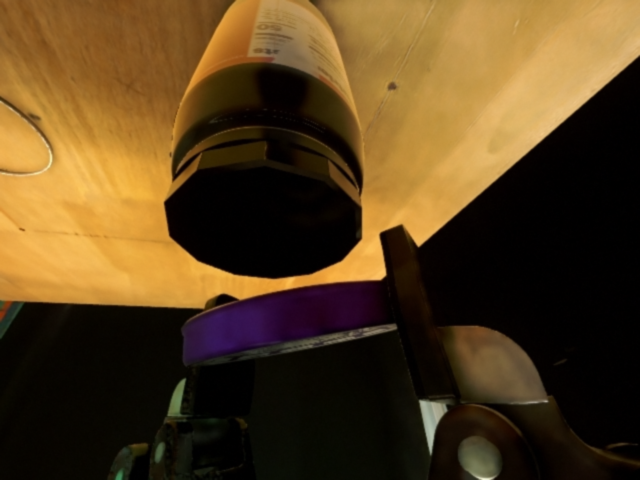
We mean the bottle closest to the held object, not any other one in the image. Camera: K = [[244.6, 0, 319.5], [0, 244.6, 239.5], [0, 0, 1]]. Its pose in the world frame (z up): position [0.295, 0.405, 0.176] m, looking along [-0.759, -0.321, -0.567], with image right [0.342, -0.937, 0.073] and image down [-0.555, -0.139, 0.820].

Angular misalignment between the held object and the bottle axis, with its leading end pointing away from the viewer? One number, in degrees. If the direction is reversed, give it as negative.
-9
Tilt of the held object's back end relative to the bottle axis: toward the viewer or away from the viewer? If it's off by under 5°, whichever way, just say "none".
Away
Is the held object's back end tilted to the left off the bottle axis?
No
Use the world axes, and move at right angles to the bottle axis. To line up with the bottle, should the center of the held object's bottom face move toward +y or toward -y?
+y
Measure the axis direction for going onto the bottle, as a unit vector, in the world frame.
[0.00, 0.00, -1.00]
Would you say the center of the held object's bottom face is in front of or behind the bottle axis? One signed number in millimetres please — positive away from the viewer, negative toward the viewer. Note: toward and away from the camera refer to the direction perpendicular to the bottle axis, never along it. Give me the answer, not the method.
+12.1
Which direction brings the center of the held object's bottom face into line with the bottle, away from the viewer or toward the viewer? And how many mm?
12.1 mm toward
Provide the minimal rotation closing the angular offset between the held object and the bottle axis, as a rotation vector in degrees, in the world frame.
[-9, 7, 0]
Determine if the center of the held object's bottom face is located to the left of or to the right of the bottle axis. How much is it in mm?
10.1 mm right
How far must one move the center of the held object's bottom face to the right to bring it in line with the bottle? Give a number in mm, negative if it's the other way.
-10.1
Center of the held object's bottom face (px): [303, 313]
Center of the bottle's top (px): [271, 237]
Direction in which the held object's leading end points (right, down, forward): [-0.18, -0.89, 0.42]
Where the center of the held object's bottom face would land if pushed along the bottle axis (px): [301, 257]
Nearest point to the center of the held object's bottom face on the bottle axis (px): [267, 300]
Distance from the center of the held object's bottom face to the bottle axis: 15.8 mm
